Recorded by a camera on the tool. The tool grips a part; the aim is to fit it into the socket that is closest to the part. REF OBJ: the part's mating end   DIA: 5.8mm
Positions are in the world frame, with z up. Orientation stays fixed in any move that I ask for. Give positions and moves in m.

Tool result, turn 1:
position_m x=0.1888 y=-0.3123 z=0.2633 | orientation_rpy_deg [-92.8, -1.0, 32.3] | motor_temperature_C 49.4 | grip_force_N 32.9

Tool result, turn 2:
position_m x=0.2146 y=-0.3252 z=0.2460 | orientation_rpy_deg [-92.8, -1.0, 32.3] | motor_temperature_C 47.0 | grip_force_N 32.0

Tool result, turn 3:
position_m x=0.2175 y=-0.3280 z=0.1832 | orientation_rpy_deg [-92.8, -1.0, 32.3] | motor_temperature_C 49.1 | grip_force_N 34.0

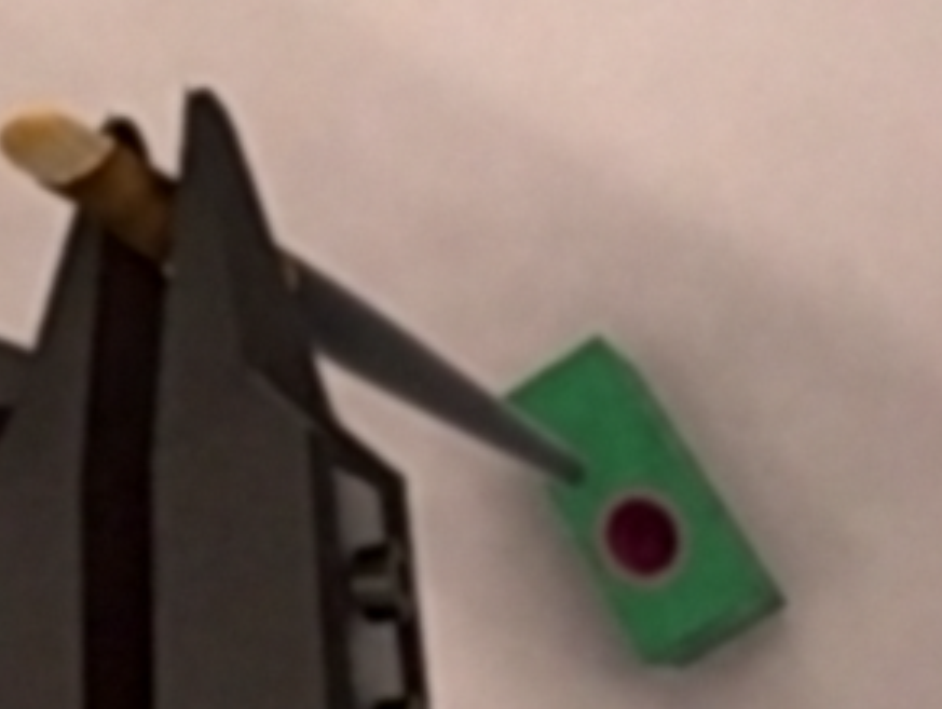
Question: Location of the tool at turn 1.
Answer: x=0.1888 y=-0.3123 z=0.2633
